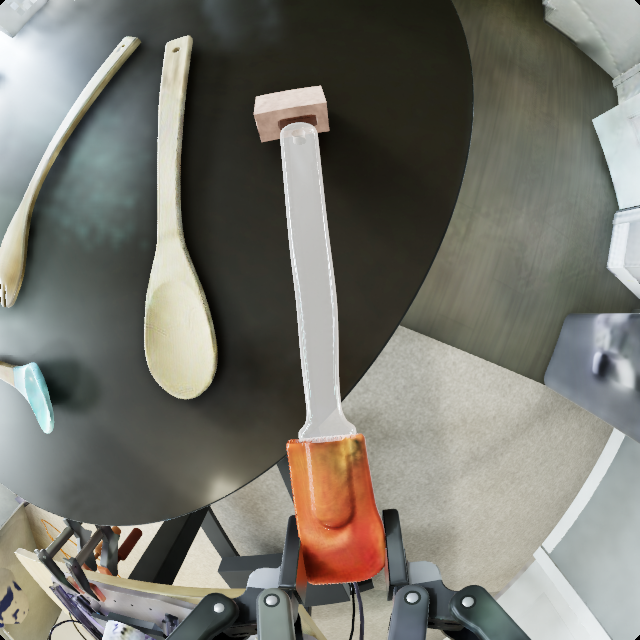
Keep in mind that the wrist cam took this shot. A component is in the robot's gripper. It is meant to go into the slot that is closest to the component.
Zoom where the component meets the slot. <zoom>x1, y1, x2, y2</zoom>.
<zoom>230, 100, 350, 220</zoom>
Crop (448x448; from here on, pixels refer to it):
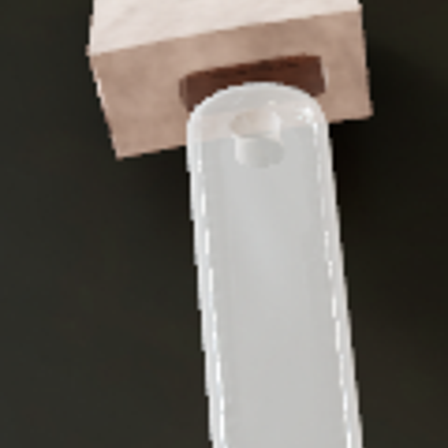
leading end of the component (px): (252, 93)
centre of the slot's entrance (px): (253, 85)
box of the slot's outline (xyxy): [178, 55, 327, 114]
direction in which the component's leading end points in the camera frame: [-0.11, -0.96, 0.26]
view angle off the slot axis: 27°
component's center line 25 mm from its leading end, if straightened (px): (262, 169)
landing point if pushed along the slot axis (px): (251, 85)

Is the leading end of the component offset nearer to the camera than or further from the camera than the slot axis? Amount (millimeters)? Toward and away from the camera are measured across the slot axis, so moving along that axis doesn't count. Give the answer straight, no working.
0.0 mm

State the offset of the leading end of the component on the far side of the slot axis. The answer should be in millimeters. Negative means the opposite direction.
0.0

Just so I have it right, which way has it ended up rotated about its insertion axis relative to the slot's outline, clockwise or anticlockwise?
Clockwise

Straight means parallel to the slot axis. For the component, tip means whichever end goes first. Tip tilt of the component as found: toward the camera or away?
As found, the tip is tilted 11° toward the camera.

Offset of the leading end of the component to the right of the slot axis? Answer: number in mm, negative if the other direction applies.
-0.2
